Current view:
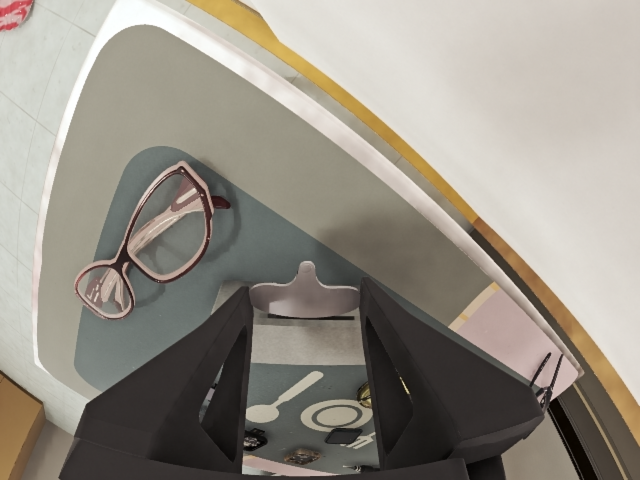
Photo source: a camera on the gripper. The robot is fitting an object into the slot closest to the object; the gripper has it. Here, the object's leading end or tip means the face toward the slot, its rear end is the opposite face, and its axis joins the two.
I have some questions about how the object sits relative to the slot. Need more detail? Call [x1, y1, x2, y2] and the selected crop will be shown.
[170, 220, 420, 470]
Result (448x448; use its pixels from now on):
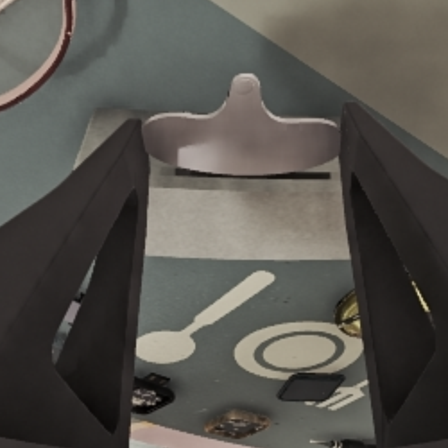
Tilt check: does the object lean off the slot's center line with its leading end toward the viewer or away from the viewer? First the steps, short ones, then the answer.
Leading end at [238, 173]
20 mm back along its center line: [243, 104]
If it were straight, that would be at [242, 101]
The difference has a component of 3.2 px toward the viewer
At about 2.93 px/mm, that's 3.2 / 2.93 = 1.1 mm
Its rear end leans asin(1.1 / 20) = 3° that way, so its leading end points away from the viewer
Answer: Away
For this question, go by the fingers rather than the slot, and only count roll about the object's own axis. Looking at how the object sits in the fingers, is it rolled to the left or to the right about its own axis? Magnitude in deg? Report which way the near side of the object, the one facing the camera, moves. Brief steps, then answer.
Across its leading end, its midline runs from [185, 171] to [291, 174]
Square in the fingers, that would run from [185, 170] to [291, 175]
So it's rolled about 1° to the right
Answer: 1° right
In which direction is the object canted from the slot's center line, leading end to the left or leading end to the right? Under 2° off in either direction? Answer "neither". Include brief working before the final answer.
Leading end at [238, 173]
20 mm back along its center line: [243, 104]
If it were straight, that would be at [242, 101]
The difference has a component of 1.7 px to the right
At about 4.99 px/mm, that's 1.7 / 4.99 = 0.3 mm
Its rear end leans asin(0.3 / 20) = 1° that way, so its leading end points to the left
Answer: neither
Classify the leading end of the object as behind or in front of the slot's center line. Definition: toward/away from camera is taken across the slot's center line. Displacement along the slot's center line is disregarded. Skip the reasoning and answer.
In front
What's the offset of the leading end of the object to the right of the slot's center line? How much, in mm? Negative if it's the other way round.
-3.7
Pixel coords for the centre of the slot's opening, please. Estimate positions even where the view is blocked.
[253, 175]
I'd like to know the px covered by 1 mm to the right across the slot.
3.5
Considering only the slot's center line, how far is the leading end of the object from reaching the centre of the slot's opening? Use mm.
24.1 mm
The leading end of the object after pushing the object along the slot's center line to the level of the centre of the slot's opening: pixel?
[235, 241]
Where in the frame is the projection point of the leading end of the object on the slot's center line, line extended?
[258, 107]
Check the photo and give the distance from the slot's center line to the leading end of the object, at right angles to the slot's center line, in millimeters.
25.4
